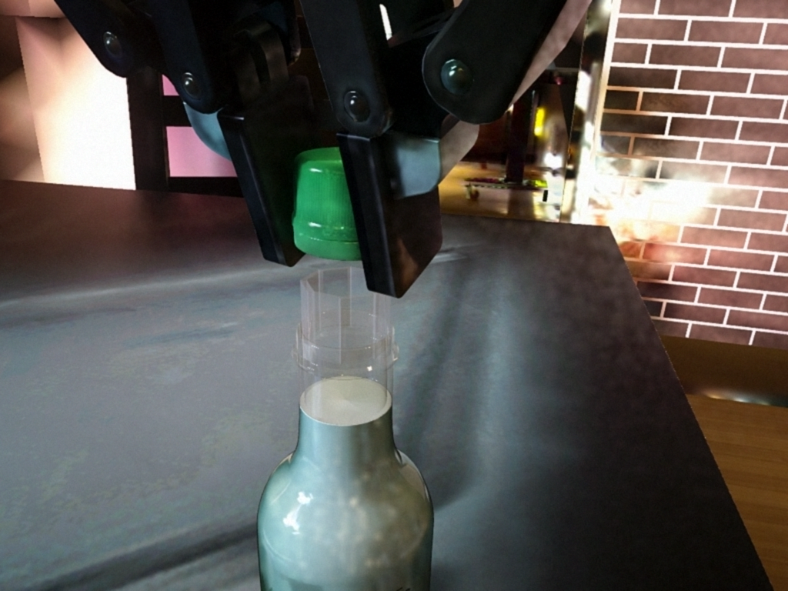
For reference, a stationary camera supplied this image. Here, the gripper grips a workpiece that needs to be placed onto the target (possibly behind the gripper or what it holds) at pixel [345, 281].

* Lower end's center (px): (350, 243)
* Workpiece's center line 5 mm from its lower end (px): (350, 221)
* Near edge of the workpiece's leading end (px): (350, 261)
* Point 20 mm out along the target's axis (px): (345, 196)
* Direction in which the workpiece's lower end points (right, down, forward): [-0.04, 0.92, 0.38]
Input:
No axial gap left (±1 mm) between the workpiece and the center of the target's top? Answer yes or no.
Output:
No
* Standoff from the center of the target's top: 8.8 mm
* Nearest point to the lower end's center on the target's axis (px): (345, 245)
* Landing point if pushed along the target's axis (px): (350, 279)
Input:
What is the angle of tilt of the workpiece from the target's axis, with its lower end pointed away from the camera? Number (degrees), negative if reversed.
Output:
0
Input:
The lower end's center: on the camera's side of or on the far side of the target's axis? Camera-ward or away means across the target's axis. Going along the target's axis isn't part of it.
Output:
Far side
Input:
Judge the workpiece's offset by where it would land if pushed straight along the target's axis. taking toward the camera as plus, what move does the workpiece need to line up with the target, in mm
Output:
+1.7 mm
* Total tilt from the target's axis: 1°
